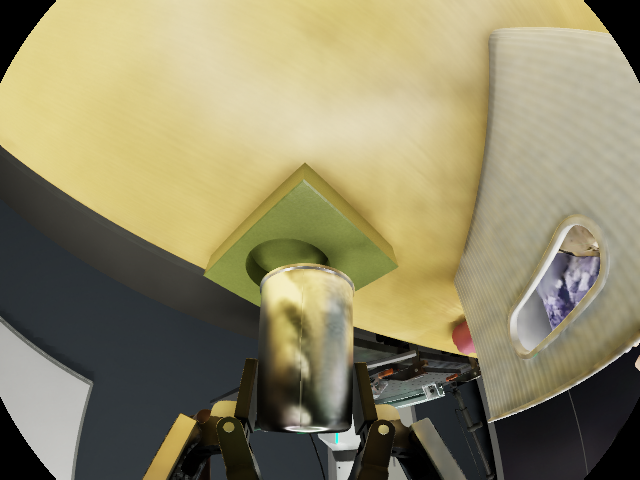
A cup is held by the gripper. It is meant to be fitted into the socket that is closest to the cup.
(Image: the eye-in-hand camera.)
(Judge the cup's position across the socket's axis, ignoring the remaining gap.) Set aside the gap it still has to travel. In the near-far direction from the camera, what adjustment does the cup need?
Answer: Move it farther from the camera.
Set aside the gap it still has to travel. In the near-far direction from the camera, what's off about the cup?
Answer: It's too near the camera.
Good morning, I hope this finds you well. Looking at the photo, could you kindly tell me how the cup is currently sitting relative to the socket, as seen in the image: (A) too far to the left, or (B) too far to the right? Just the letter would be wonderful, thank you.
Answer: B
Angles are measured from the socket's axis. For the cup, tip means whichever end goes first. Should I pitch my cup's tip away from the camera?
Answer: Yes.
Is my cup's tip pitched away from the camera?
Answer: No.
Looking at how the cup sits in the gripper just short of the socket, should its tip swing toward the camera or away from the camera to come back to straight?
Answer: Its tip should swing 4° away from the camera.
